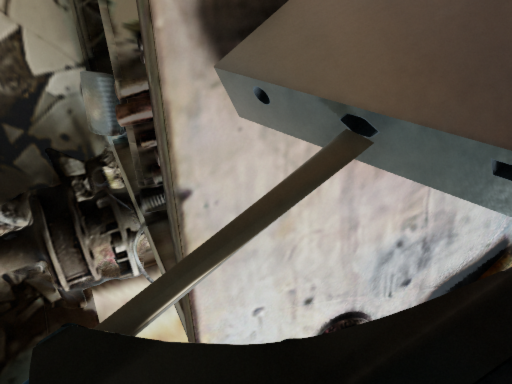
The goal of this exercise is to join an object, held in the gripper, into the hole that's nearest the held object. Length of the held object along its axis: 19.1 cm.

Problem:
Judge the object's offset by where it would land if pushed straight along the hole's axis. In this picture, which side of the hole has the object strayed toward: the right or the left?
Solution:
It has strayed toward the right.

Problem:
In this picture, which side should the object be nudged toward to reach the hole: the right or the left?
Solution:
It should be nudged toward the left.

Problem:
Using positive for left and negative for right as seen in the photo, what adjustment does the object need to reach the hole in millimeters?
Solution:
+2.5 mm

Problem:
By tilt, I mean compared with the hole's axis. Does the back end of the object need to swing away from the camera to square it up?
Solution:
No

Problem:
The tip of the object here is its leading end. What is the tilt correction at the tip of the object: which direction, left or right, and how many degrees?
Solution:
Left, 7°

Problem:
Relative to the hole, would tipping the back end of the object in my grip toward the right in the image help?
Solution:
Yes
